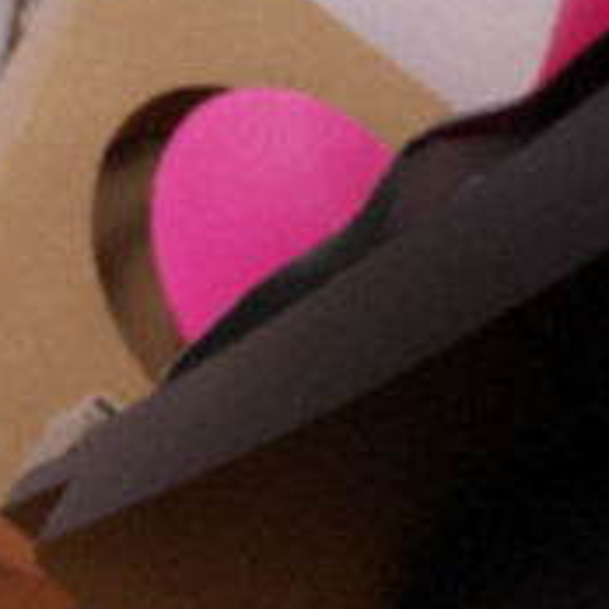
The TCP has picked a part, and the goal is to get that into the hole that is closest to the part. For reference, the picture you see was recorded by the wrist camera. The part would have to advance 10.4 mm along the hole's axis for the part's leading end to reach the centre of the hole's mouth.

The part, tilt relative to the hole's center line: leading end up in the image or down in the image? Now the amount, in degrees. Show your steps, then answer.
Leading end at [325, 266]
10 mm back along its center line: [361, 246]
If it were straight, that would be at [362, 246]
The difference has a component of 0.9 px up in the image
At about 5.5 px/mm, that's 0.9 / 5.5 = 0.2 mm
Its back end leans asin(0.2 / 10) = 1° that way, so its leading end points down in the image
Answer: Down, 1 deg
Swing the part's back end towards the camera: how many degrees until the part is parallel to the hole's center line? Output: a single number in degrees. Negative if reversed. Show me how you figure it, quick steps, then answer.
If it were straight, the part would be seen about 49° from end-on
It's seen about 48° from end-on
Its back end leans 49 - 48 = 1° closer to the camera, so its leading end points farther from the camera
Answer: -1
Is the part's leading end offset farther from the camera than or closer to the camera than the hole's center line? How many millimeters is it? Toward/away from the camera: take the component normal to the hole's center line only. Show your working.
Leading end at [325, 266], hole at [275, 264]
Gap along the axis ≈ 10.4 mm
Pushed straight in, it lands at [290, 285]
Its miss has a component of 3.2 px farther from the camera
Scale that way ≈ 3.51 px/mm
Offset = 3.2 / 3.51 = 0.9 mm
Answer: Farther, 0.9 mm
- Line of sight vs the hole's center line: 46 deg
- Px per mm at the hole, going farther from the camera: 3.5
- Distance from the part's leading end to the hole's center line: 5.0 mm
